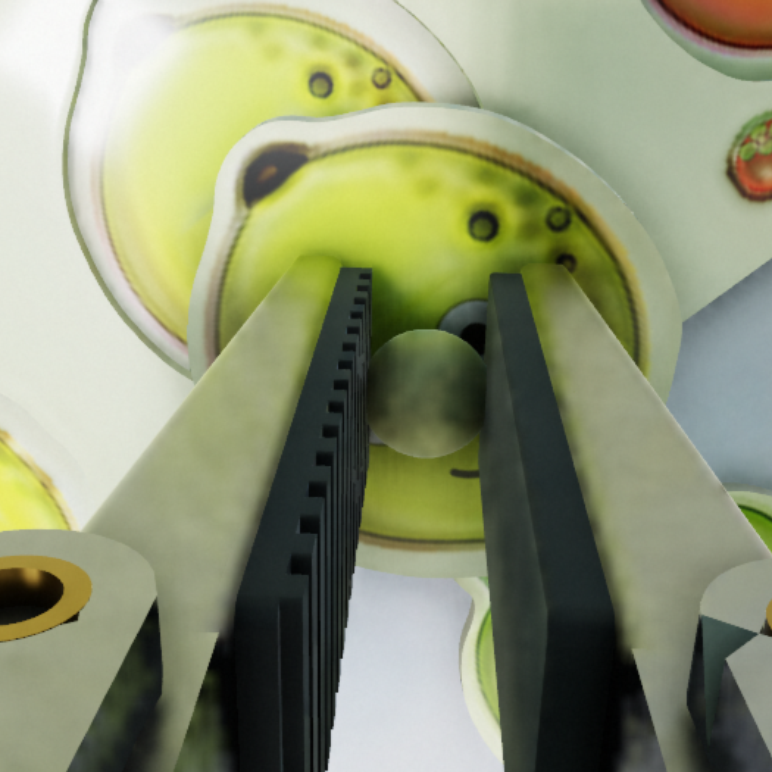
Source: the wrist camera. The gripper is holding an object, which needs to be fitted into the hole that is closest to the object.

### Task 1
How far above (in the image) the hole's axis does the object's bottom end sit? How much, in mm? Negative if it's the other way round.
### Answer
-14.2
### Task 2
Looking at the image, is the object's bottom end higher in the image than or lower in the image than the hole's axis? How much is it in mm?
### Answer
Lower, 14.2 mm
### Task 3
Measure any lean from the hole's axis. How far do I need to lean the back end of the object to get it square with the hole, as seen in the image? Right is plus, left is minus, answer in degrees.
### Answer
6°
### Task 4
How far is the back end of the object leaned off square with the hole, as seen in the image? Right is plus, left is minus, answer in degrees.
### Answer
-6°
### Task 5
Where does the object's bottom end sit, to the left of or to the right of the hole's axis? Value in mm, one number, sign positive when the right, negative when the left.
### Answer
15.3
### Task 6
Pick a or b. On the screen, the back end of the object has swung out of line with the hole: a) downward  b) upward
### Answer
a
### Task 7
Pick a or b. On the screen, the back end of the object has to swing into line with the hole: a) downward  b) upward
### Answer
b
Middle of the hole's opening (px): (282, 189)
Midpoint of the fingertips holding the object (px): (426, 375)
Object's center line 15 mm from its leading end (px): (428, 409)
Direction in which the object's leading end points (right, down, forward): [0.02, -0.44, 0.90]
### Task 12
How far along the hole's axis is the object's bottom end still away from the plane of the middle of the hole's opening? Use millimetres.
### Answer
Unclear when looking along the axis: probably 20 to 35 mm. A side view would settle it.
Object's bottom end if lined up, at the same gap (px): (276, 217)
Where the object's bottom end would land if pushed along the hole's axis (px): (410, 305)
